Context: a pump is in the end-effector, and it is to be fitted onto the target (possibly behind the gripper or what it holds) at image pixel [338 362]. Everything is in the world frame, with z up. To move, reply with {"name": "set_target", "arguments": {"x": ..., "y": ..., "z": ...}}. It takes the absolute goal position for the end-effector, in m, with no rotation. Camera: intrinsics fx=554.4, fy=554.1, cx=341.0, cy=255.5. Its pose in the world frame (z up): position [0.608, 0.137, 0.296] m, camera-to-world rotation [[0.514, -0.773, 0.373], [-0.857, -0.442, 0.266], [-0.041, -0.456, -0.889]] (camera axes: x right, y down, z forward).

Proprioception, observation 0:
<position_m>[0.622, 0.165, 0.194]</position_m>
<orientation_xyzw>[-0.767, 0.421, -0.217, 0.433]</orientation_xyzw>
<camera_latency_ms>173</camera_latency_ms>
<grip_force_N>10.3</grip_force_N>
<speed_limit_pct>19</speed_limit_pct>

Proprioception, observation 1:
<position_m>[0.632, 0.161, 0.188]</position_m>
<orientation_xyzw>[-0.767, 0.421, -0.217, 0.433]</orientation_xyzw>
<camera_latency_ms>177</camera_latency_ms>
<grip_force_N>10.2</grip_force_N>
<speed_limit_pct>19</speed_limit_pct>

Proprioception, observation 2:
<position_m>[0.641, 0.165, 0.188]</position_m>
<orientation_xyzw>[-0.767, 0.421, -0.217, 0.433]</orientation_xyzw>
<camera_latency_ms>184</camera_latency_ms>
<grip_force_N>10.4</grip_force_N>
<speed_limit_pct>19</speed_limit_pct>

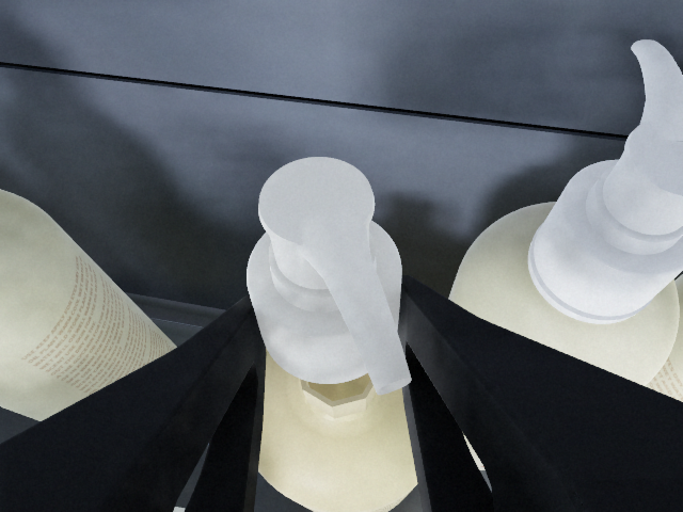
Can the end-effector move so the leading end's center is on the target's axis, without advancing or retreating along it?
{"name": "set_target", "arguments": {"x": 0.642, "y": 0.165, "z": 0.188}}
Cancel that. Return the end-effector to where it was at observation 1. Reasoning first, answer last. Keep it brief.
Now at [0.641, 0.165, 0.188]
Move by [-0.009, -0.004, 0.000]
x: 0.641 - 0.009 = 0.632
y: 0.165 - 0.004 = 0.161
z: 0.188 + 0.000 = 0.188
So: {"name": "set_target", "arguments": {"x": 0.632, "y": 0.161, "z": 0.188}}
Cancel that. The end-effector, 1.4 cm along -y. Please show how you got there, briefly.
Now at [0.641, 0.165, 0.188]
Move by [0.000, -0.014, 0.000]
x: 0.641 + 0.000 = 0.641
y: 0.165 - 0.014 = 0.151
z: 0.188 + 0.000 = 0.188
So: {"name": "set_target", "arguments": {"x": 0.641, "y": 0.151, "z": 0.188}}
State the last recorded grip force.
10.4 N
